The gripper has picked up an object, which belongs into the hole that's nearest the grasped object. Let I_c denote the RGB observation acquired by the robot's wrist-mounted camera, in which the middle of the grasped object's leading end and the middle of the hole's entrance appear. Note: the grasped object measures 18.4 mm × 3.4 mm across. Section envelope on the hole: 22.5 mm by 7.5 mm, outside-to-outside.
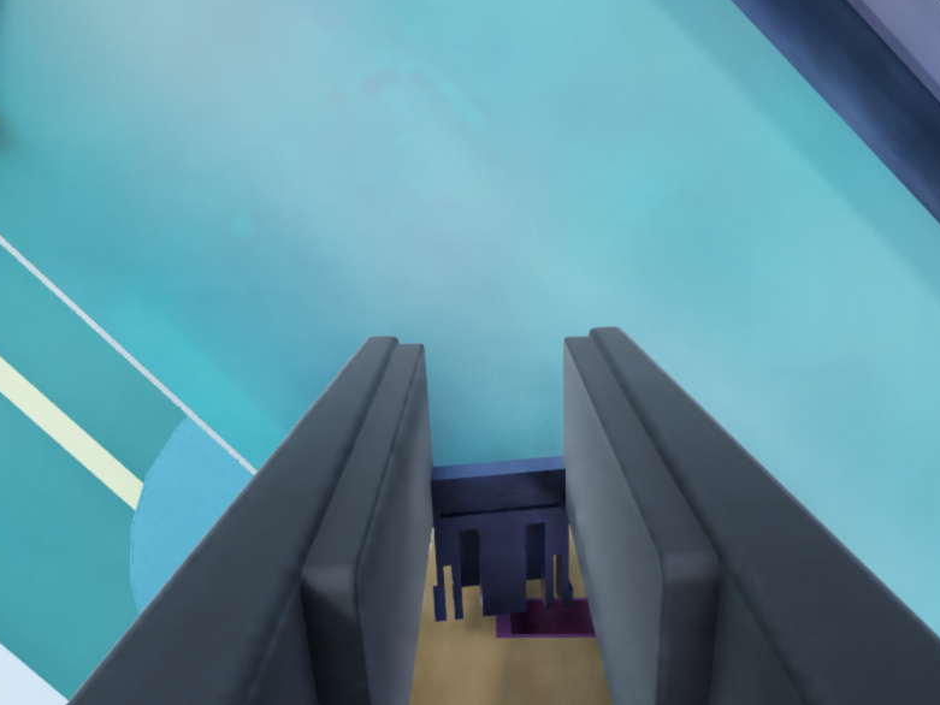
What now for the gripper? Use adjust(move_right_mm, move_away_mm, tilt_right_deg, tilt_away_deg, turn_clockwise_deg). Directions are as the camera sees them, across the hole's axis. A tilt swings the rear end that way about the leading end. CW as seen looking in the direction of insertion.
adjust(12.0, 4.4, 0, 7, 8)
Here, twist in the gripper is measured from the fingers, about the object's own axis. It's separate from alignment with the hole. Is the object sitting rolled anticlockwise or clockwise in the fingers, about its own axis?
Anticlockwise
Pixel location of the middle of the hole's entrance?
(590,616)
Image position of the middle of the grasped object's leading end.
(502,605)
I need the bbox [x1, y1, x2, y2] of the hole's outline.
[510, 599, 679, 634]
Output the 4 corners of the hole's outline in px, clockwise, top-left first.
(510,600), (663,599), (679,633), (511,634)
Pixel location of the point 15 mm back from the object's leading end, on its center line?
(499,507)
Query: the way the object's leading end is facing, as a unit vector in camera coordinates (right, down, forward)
[0.04, 0.96, 0.27]
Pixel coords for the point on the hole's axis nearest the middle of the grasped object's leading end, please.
(590,589)
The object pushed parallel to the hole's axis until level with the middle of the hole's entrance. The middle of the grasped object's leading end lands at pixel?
(503,632)
